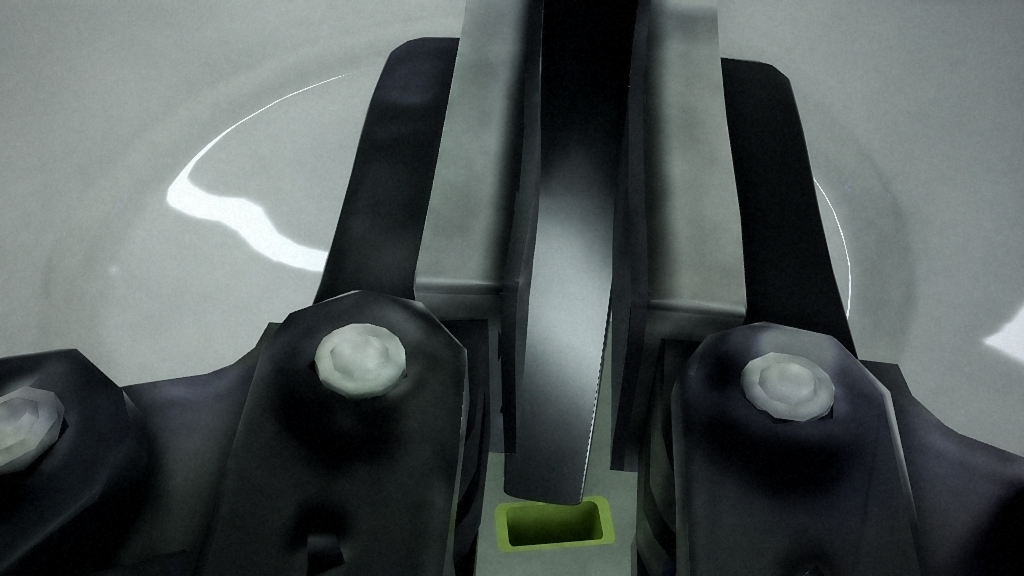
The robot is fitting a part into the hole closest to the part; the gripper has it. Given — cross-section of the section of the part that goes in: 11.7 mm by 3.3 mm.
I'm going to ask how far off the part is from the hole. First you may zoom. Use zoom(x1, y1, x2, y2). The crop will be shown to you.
zoom(380, 156, 800, 576)
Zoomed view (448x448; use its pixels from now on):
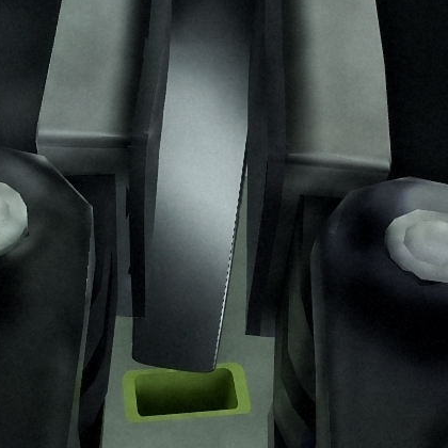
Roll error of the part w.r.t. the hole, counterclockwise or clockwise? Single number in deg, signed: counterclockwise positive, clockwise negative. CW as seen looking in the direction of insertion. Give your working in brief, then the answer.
Across its leading end, its midline runs from (132, 353) to (215, 366)
Matched to the hole, that would run from (132, 362) to (215, 357)
So it's rolled about 14° clockwise
Answer: -14
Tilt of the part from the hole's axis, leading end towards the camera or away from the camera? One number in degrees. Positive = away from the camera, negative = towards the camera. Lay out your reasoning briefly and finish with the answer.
If it were straight, the part would be seen about 32° from end-on
It's seen about 36° from end-on
Its rear end leans 36 - 32 = 4° away from the camera, so its leading end points towards the camera
Answer: -4
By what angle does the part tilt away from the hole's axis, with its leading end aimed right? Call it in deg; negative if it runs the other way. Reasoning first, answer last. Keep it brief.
Leading end at (174, 360)
50 mm back along its center line: (202, 52)
If it were straight, that would be at (192, 74)
The difference has a component of 8.5 px right
At about 10.3 px/mm, that's 8.5 / 10.3 = 0.8 mm
Its rear end leans asin(0.8 / 50) = 1° that way, so its leading end points left
Answer: -1
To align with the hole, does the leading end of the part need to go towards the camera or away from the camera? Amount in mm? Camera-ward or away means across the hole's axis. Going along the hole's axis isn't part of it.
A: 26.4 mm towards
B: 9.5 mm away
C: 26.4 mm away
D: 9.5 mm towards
B
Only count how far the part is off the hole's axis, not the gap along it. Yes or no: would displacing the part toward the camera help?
No
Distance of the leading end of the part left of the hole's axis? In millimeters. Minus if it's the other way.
2.0
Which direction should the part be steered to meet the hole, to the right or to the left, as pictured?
It should be steered to the right.
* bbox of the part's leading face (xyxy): [130, 344, 217, 375]
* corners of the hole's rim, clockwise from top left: (133, 375), (231, 367), (239, 408), (138, 417)
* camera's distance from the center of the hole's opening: 15.5 cm
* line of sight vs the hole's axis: 31 degrees
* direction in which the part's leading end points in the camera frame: [-0.03, 0.76, 0.65]
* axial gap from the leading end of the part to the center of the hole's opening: 23.7 mm
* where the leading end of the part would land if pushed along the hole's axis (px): (168, 446)
